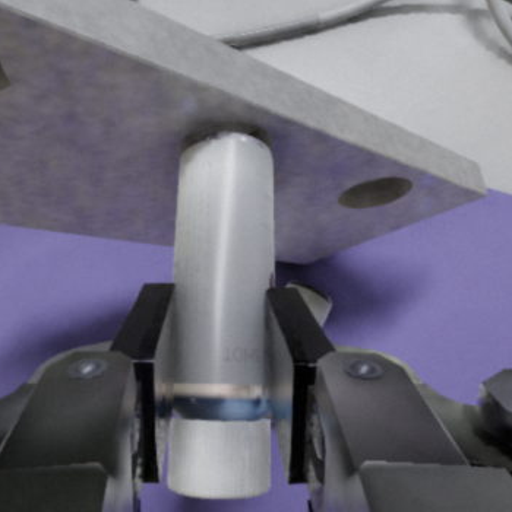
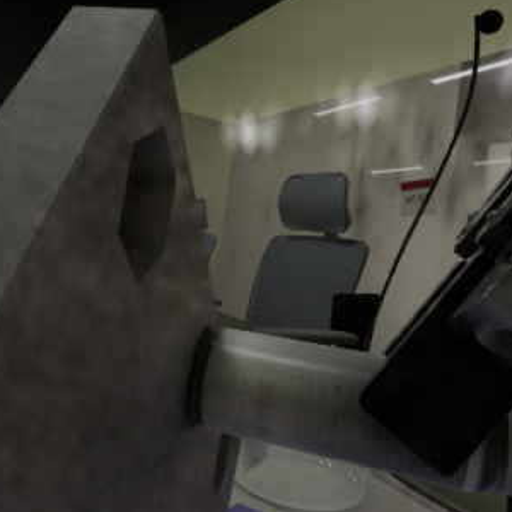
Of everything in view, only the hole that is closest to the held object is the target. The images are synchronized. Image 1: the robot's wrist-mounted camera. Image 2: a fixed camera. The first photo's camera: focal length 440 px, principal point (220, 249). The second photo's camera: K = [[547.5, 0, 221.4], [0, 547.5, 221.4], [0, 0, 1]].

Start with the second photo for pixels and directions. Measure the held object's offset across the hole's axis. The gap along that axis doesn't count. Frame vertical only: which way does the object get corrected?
Toward the bottom
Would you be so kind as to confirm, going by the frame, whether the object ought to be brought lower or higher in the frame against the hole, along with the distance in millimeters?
Lower, 0.6 mm
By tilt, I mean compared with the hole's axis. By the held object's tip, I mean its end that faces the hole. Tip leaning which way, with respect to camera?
Away from the camera.
